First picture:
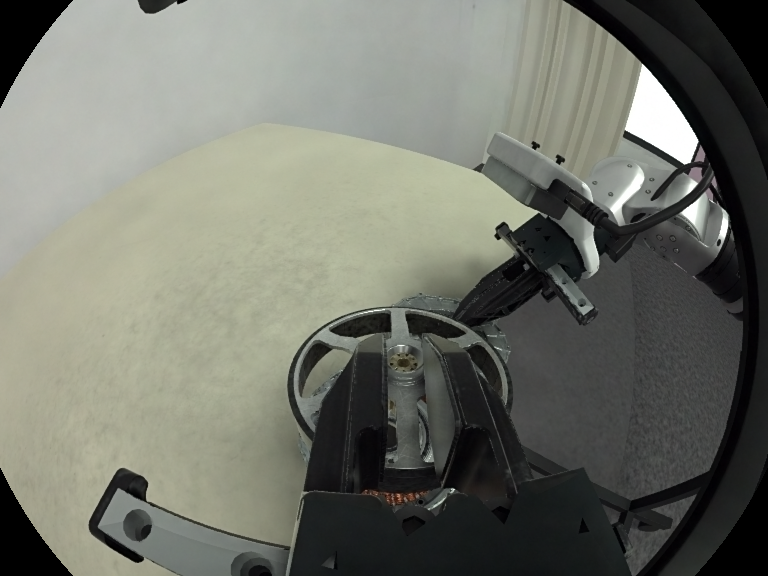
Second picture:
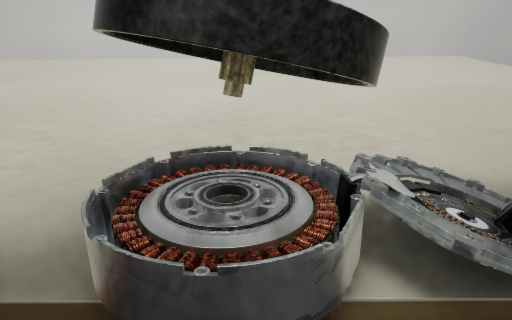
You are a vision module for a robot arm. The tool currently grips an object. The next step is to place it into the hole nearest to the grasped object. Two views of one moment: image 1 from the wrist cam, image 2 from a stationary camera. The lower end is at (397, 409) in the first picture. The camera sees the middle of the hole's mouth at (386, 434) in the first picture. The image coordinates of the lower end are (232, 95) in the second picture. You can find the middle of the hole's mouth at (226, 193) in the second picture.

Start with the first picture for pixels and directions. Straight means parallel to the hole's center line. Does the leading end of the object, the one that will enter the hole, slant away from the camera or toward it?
toward

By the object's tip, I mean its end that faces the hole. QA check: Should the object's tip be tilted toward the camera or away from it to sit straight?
The tip should be tilted 14° away from the camera.

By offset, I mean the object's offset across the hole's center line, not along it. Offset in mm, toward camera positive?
-2.2 mm

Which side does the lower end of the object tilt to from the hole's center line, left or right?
Right

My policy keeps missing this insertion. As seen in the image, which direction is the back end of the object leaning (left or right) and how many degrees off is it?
Left, 4 degrees
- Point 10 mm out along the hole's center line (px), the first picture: (387, 429)
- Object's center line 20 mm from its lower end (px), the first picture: (401, 380)
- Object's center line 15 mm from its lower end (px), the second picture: (240, 48)
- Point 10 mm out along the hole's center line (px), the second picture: (225, 167)
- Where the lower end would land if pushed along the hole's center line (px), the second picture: (235, 195)
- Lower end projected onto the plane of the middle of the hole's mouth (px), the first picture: (392, 432)

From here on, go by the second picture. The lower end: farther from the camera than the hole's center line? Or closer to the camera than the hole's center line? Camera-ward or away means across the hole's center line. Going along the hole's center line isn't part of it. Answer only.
Closer
